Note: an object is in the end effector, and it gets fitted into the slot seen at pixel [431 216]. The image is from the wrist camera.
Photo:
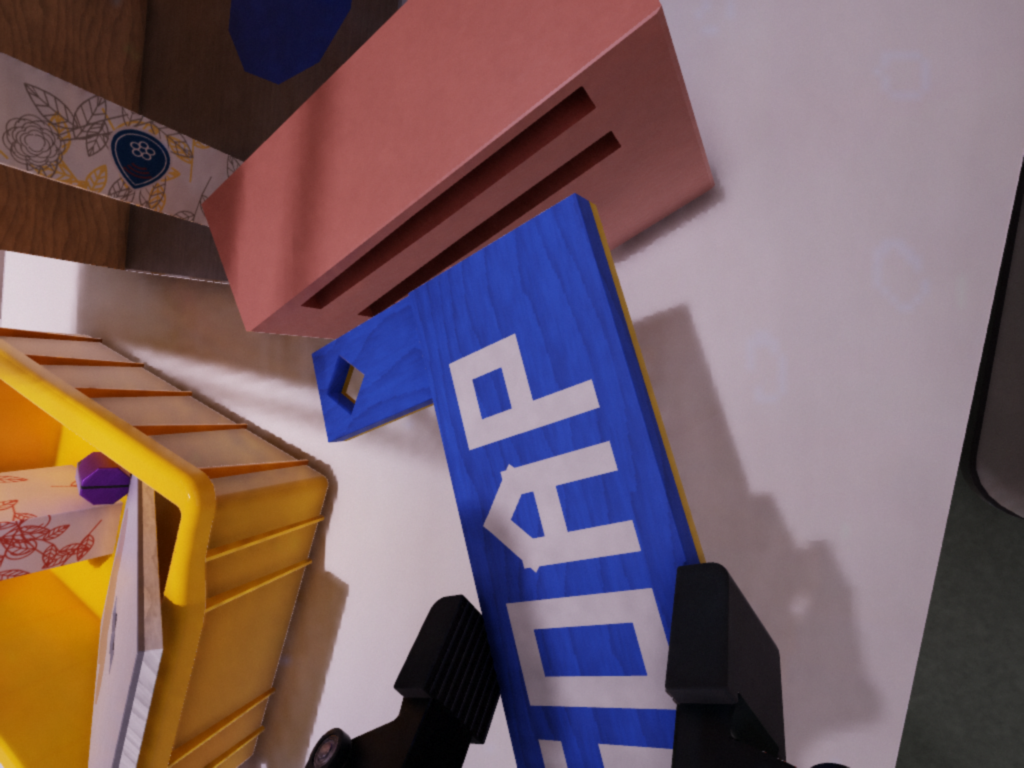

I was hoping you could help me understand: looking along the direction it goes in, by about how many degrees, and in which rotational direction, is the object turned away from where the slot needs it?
9° counterclockwise
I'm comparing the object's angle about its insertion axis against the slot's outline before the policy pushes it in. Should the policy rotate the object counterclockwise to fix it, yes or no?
No.
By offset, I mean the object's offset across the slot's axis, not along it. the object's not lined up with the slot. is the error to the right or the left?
to the left
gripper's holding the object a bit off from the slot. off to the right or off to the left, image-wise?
to the left
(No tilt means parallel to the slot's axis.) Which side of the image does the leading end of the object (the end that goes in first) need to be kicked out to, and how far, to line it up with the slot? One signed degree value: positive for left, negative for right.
10°
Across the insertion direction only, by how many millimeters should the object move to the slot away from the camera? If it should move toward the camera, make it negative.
+1 mm
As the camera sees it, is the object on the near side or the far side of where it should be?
the near side
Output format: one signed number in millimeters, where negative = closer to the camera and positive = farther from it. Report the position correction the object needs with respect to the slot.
1
